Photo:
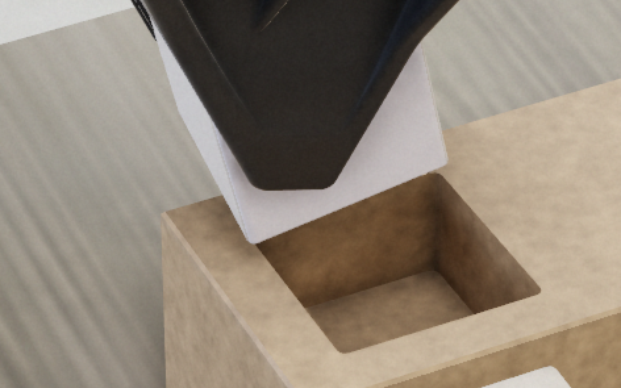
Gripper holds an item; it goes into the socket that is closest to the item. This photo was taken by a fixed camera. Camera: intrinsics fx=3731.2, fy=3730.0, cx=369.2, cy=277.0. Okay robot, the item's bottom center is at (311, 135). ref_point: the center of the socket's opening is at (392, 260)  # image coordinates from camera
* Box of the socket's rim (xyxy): [243, 169, 544, 356]
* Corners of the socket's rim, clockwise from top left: (243, 228), (441, 169), (544, 292), (339, 356)
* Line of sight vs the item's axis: 43°
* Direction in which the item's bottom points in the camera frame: [0.17, 0.63, 0.76]
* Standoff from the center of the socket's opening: 8 mm
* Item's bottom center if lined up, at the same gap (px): (392, 211)
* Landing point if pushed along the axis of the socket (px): (311, 184)
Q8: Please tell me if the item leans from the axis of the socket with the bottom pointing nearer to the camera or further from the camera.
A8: Further
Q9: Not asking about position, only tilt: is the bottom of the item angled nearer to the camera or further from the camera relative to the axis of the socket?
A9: Further
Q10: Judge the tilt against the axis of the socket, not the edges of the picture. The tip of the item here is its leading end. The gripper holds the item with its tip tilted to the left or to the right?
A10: The tip is tilted to the right.
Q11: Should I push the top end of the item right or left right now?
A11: Right
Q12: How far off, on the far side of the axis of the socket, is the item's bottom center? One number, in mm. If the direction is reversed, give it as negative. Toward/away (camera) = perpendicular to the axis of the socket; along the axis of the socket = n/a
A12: 17
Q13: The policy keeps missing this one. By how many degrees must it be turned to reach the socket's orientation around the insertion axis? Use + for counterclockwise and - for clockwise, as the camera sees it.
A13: 6°
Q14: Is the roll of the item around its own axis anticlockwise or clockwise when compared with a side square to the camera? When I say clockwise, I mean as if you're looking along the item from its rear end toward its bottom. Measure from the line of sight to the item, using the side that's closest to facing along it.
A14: Anticlockwise
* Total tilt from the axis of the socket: 15°
